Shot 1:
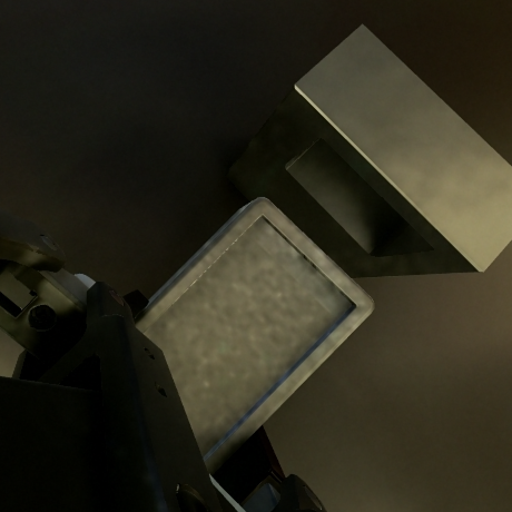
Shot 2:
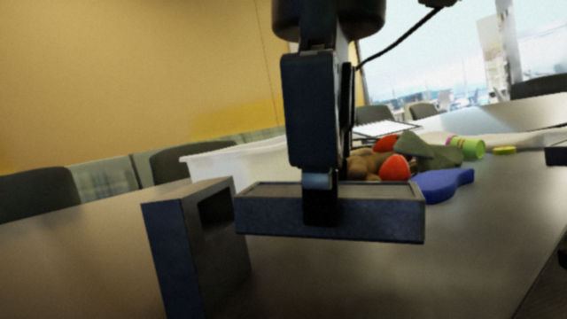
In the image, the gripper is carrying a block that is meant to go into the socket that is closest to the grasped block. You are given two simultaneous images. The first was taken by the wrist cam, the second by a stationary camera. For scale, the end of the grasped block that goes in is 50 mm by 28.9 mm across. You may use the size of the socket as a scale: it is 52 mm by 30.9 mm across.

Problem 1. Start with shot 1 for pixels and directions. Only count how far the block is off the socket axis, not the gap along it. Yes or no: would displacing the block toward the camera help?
No

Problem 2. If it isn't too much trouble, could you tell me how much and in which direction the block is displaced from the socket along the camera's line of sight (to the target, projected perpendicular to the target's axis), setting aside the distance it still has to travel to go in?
2.9 mm toward the camera

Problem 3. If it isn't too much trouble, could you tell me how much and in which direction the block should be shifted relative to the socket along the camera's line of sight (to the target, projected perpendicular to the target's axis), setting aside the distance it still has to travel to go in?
2.9 mm away from the camera

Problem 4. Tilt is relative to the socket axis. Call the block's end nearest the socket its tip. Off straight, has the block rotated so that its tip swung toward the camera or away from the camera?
Toward the camera

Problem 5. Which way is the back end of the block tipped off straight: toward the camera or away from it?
The back end is tipped away from the camera.
